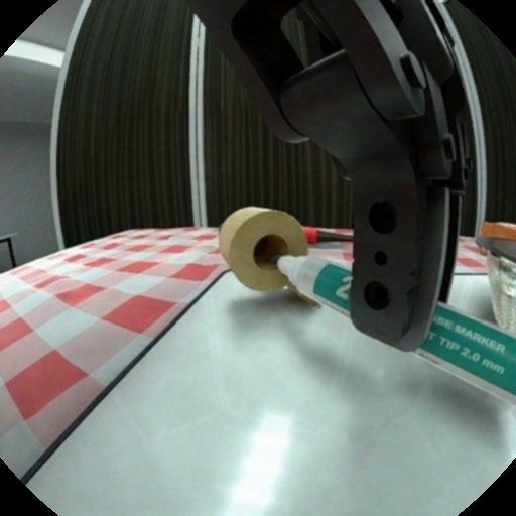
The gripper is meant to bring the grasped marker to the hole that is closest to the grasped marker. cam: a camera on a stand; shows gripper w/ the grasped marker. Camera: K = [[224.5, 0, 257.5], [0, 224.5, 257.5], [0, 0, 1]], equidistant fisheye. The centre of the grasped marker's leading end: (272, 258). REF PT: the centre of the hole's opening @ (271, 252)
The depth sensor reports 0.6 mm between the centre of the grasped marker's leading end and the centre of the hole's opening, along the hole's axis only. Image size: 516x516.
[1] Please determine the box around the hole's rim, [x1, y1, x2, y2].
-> [253, 234, 288, 271]

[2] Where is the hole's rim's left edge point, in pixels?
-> (253, 254)

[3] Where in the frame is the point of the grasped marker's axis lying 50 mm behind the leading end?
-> (359, 297)

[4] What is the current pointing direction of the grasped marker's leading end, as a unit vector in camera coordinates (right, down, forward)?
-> [-0.53, -0.26, 0.81]

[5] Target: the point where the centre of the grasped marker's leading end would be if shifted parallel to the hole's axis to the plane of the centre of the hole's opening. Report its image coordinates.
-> (271, 257)

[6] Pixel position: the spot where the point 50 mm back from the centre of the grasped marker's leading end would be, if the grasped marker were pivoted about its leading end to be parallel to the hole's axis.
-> (333, 301)

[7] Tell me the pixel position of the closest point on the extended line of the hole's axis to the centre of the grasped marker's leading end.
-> (271, 253)

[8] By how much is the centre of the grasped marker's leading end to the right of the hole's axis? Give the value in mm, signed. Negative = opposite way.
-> 0.3

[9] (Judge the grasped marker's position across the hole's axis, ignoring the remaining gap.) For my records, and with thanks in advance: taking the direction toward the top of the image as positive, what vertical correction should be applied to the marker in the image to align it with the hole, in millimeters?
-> +2.4 mm

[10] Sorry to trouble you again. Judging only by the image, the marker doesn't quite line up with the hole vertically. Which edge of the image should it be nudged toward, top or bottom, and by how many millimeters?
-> Top, 2.4 mm

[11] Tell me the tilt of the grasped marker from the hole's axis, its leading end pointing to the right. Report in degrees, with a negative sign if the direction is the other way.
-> -14.0

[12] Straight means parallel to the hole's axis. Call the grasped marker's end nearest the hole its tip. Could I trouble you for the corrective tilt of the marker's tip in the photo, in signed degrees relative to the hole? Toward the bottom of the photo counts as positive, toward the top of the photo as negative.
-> +1.9°

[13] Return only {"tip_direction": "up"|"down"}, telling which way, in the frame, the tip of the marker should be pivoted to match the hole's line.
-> {"tip_direction": "down"}
